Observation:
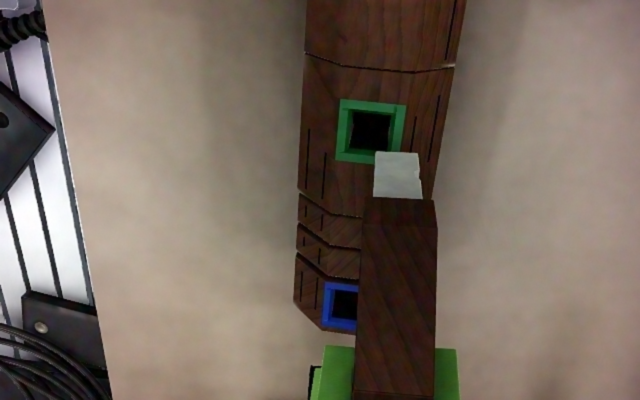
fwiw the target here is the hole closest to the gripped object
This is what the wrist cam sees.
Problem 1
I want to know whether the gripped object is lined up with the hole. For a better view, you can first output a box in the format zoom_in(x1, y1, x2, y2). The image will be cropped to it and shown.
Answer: zoom_in(290, 80, 480, 270)
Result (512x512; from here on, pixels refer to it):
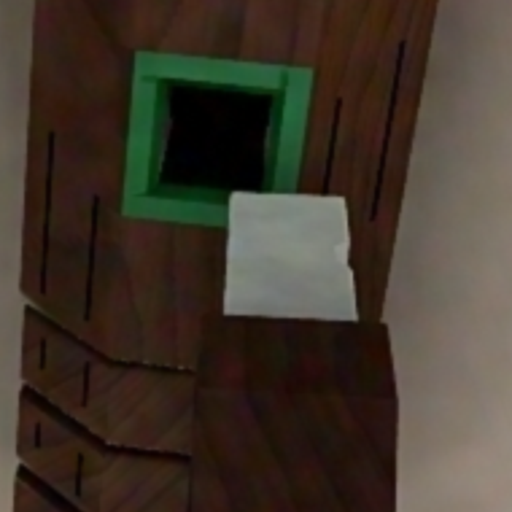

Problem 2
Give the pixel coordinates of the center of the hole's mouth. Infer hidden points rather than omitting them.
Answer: (214, 144)

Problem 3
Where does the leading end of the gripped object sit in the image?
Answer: (283, 229)

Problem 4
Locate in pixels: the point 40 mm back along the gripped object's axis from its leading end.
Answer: (287, 442)

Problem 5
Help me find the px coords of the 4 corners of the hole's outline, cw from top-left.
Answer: (161, 81), (280, 94), (265, 205), (150, 192)

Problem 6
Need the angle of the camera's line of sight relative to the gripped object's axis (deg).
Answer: 27.0°

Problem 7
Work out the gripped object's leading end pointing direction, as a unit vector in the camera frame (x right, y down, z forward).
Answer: [0.11, -0.51, 0.85]

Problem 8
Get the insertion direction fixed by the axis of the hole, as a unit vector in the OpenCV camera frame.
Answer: [0.13, -0.44, 0.89]

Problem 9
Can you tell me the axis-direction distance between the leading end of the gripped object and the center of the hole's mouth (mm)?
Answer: 17.7 mm

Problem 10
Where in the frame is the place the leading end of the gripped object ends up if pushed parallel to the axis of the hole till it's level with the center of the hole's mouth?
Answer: (284, 174)

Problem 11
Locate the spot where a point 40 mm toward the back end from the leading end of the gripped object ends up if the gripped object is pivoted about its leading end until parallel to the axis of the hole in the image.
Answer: (281, 408)

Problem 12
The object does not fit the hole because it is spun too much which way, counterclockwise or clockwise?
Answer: counterclockwise

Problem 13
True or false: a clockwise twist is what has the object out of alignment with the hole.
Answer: False

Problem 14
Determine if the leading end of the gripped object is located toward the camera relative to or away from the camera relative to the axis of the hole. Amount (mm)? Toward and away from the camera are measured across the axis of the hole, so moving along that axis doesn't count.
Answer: Away, 3.2 mm

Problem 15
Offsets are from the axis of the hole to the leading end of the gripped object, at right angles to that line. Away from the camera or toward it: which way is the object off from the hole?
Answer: away

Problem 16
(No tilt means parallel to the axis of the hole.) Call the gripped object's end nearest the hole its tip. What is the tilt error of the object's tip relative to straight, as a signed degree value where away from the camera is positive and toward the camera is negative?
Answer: -4.7°

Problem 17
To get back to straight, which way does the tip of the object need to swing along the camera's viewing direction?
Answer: Away from the camera
